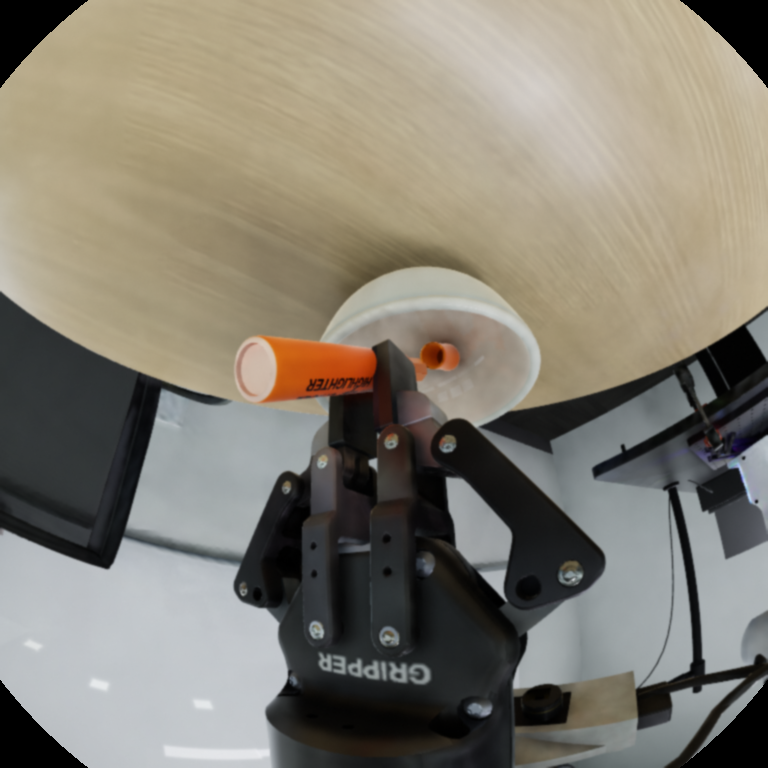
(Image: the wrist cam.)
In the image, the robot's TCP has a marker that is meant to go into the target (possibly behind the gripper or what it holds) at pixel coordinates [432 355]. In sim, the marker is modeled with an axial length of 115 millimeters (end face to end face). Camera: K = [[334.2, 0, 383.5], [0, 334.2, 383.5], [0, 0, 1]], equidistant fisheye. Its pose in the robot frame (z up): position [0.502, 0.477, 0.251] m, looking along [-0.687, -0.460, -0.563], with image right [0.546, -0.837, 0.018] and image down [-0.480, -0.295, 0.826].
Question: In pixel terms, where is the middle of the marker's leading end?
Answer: [416, 370]
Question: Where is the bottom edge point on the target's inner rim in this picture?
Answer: [431, 367]
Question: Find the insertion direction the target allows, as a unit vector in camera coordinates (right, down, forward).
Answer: [0.51, -0.03, 0.86]
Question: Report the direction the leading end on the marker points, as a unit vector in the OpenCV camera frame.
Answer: [0.45, -0.03, 0.89]
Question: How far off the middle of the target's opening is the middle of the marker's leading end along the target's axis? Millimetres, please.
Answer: 28.7 mm
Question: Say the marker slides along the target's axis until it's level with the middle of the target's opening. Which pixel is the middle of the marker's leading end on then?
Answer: [435, 370]
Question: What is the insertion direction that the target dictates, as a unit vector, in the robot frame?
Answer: [-0.29, -0.81, -0.50]
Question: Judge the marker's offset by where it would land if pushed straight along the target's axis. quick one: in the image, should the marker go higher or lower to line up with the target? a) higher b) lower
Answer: a
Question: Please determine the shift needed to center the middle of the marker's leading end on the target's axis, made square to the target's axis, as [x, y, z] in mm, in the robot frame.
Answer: [3.1, 4.0, -8.3]
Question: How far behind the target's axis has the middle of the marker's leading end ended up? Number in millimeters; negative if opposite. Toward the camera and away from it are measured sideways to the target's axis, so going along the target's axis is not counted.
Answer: -2.7
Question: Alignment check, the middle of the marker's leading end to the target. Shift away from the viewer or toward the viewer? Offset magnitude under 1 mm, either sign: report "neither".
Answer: Away
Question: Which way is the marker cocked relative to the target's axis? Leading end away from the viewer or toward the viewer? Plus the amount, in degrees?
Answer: 4 deg away
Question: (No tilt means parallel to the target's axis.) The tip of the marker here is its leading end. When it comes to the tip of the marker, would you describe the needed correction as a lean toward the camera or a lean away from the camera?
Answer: Toward
